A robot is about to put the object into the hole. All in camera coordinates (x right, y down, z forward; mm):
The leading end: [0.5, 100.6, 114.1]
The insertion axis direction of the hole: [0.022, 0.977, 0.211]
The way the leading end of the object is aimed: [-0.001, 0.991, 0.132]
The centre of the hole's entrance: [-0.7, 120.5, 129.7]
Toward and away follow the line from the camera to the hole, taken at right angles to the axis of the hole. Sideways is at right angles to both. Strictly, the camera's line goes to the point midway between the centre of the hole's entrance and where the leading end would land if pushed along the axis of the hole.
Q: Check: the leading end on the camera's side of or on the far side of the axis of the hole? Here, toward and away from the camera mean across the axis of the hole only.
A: Camera's side
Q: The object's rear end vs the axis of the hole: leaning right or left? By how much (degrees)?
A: Right, 1°
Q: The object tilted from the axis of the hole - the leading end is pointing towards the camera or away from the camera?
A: Towards
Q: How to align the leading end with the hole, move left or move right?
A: Left
